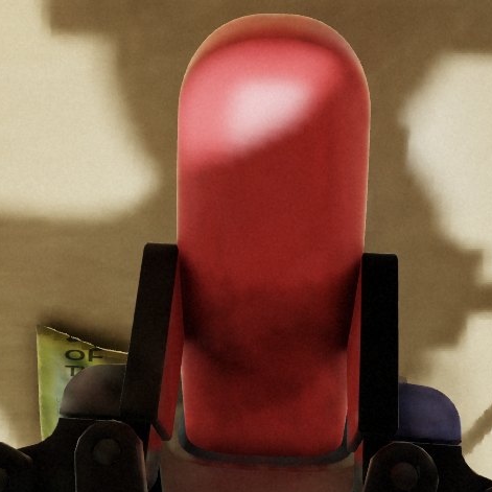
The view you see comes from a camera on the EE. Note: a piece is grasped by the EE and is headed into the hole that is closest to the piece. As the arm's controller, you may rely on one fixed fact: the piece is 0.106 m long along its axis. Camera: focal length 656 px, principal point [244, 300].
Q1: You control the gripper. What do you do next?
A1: Swing the piece's back end 6 degrees farther from the camera, pivoting on its leading end. Then push it straight in.
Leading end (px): [264, 427]
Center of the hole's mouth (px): [266, 429]
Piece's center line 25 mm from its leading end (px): [265, 362]
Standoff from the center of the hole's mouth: 1 mm
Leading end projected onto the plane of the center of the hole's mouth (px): [264, 429]
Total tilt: 6 degrees
